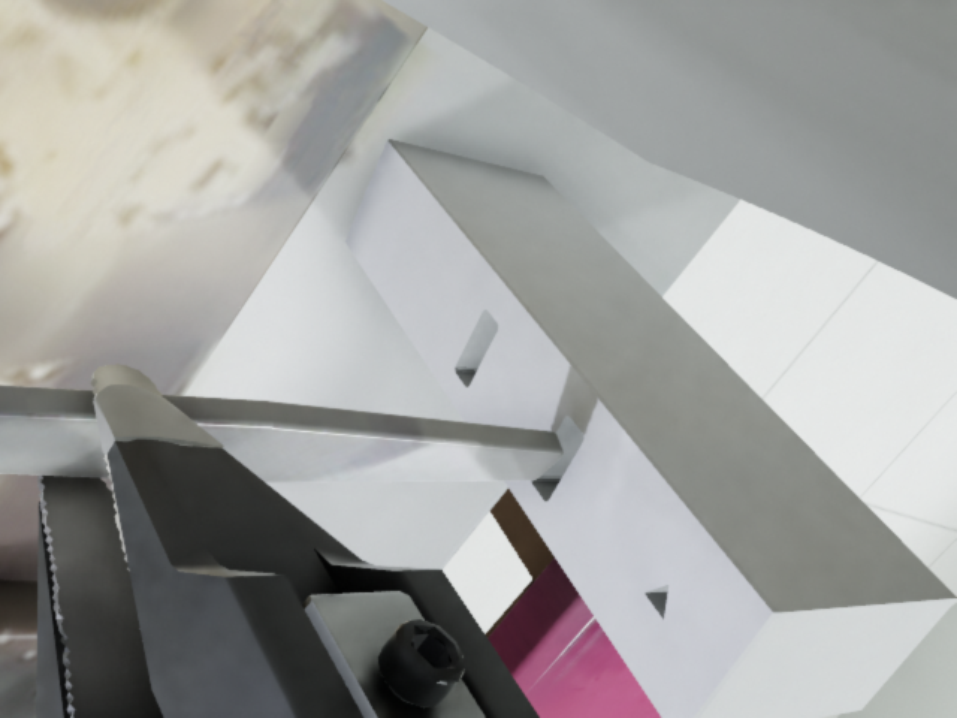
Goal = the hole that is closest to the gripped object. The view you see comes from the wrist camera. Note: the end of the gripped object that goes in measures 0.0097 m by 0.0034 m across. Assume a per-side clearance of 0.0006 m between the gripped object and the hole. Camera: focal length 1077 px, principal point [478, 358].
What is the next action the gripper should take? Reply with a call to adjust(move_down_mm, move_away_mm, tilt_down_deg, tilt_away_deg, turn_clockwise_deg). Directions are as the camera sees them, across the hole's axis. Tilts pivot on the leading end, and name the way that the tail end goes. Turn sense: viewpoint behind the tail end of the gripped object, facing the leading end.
adjust(0.3, 0.2, 0, 0, -16)

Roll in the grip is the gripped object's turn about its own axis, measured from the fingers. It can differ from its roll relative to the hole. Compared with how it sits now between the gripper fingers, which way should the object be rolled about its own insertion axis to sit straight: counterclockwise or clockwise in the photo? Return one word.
counterclockwise

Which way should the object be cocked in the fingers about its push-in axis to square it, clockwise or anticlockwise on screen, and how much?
anticlockwise, 14.3°
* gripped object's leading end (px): [548, 456]
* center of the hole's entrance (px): [556, 459]
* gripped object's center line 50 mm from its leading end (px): [146, 436]
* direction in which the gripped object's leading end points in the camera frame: [0.81, 0.09, 0.59]
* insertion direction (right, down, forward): [0.80, 0.09, 0.59]
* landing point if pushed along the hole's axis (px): [558, 456]
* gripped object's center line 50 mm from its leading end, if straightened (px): [146, 439]
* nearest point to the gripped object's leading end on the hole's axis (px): [547, 458]
